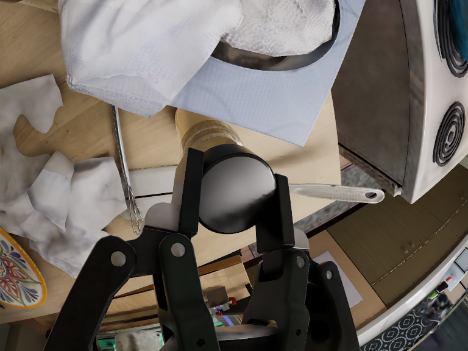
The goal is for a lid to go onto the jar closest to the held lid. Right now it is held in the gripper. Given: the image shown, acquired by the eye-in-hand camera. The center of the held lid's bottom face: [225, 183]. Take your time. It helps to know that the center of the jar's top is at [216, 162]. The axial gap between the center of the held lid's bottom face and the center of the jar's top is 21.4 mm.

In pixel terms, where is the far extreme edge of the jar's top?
[227, 185]
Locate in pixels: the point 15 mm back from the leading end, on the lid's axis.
[236, 196]
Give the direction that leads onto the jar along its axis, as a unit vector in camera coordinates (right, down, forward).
[-0.26, -0.48, 0.84]
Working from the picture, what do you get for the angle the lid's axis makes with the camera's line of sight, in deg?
29 degrees
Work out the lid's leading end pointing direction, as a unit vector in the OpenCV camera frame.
[-0.34, -0.35, 0.87]
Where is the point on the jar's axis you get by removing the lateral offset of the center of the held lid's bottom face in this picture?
[224, 180]
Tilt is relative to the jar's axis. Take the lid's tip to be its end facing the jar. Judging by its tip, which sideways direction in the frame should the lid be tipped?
Right
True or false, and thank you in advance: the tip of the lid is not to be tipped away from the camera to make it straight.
True
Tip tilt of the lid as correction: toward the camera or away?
As correction, the tip should be tilted 6° toward the camera.
